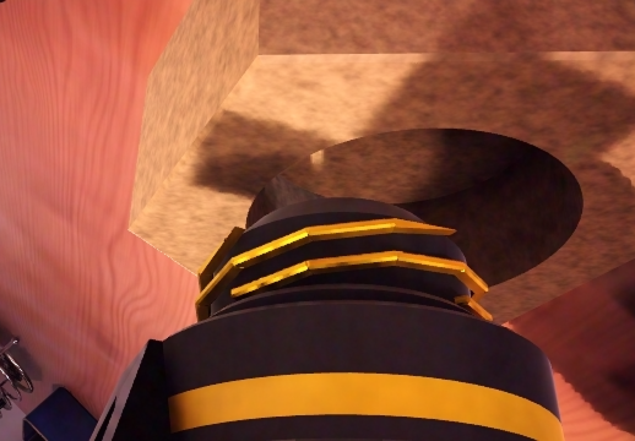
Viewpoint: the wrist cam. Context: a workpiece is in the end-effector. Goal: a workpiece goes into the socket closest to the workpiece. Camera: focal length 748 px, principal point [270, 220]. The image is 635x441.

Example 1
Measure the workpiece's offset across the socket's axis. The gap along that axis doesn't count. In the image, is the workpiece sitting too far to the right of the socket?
No

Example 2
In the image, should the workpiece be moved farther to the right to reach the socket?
Yes

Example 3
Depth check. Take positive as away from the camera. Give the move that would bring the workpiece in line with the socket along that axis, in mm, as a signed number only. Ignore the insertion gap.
+11.3

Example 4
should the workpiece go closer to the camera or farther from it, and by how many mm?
farther from the camera, 11.3 mm
